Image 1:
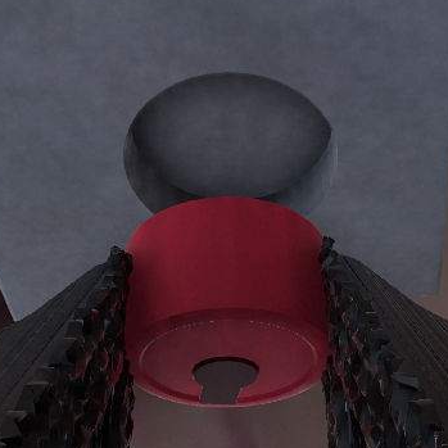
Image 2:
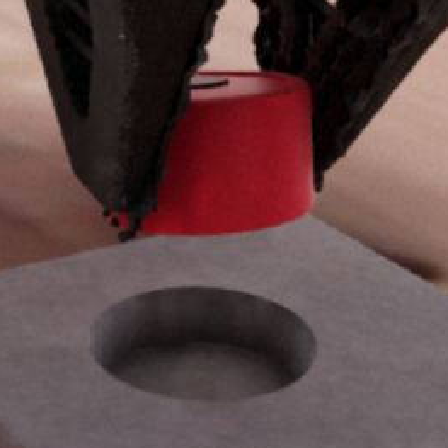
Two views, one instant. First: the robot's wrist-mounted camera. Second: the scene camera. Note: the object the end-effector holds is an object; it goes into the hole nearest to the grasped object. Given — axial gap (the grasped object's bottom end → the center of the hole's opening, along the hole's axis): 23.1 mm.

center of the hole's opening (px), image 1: [230, 163]
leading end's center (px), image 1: [226, 257]
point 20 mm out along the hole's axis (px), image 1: [229, 242]
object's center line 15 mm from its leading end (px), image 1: [227, 341]
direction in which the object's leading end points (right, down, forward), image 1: [-0.03, -0.82, 0.58]
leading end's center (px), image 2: [211, 208]
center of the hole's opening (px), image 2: [204, 338]
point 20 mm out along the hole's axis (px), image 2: [209, 228]
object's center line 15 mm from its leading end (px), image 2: [204, 111]
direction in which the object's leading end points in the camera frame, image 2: [0.03, 0.92, 0.39]
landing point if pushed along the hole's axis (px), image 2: [205, 337]
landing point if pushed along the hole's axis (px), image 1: [228, 165]
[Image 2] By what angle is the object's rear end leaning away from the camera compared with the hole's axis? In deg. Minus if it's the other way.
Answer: 8
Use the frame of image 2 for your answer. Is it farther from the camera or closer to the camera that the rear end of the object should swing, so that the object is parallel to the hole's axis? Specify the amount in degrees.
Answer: closer, 8 deg
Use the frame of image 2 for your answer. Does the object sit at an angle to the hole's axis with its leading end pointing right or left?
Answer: right
